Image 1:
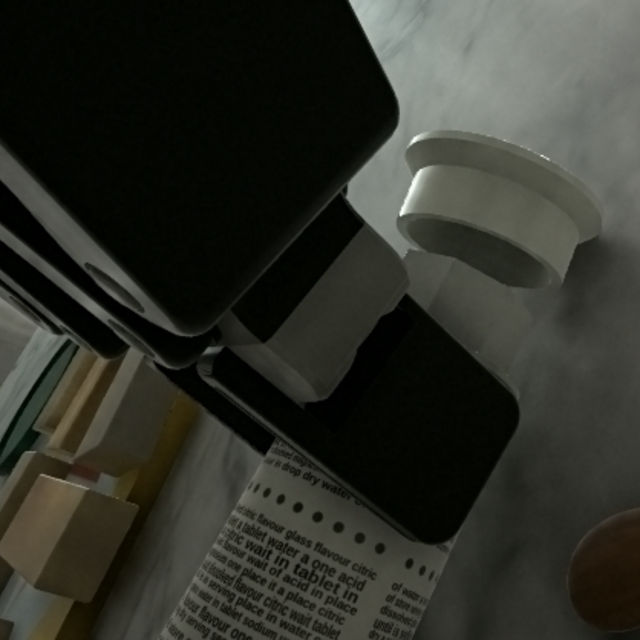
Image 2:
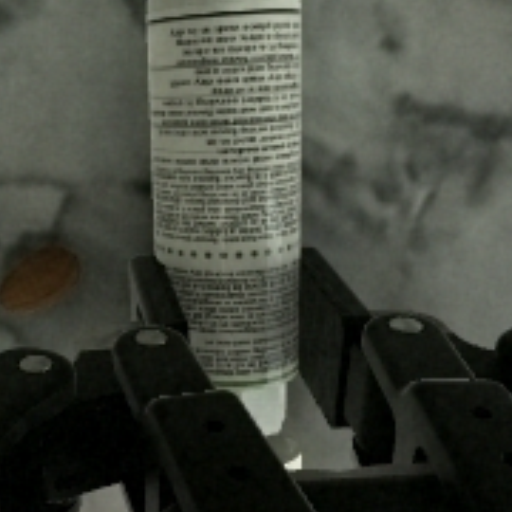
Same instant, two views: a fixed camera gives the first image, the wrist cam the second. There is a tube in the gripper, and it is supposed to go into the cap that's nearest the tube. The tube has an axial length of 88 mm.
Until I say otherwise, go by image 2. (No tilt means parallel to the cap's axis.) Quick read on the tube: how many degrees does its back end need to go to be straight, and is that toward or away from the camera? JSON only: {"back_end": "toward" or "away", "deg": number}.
{"back_end": "away", "deg": 7}
